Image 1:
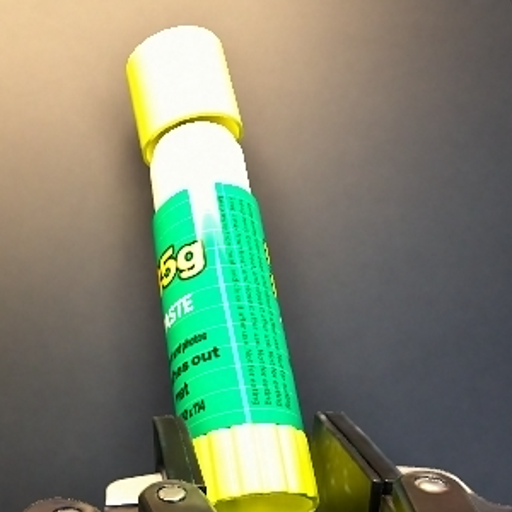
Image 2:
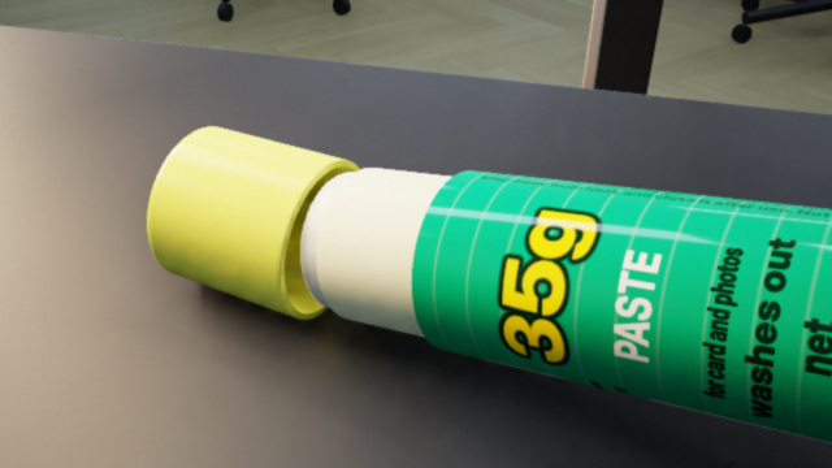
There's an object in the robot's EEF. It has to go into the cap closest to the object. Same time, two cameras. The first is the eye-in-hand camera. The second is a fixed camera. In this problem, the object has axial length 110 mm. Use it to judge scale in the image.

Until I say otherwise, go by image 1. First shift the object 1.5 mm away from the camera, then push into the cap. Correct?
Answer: No. Swing the object's tail end 3° right and 12° away from the camera, pivoting on its leading end. Then make that move, and slide it straight in.
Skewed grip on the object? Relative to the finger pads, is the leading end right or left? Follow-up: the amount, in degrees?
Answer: 2° left
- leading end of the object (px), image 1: (194, 153)
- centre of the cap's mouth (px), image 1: (192, 145)
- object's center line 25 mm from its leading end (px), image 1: (205, 220)
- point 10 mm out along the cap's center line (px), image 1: (199, 175)
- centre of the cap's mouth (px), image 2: (328, 240)
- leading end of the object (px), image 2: (343, 240)
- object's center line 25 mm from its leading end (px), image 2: (464, 261)
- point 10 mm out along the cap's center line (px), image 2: (376, 255)
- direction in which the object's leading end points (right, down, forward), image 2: [-0.83, -0.13, 0.54]
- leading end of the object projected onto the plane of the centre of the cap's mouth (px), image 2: (326, 235)
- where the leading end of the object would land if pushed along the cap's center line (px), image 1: (191, 142)
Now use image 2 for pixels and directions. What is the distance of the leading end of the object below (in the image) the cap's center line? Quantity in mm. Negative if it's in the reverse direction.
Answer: -0.9
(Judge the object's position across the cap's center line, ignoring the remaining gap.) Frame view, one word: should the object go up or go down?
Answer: down
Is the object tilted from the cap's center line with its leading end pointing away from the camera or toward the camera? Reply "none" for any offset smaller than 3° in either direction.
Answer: away
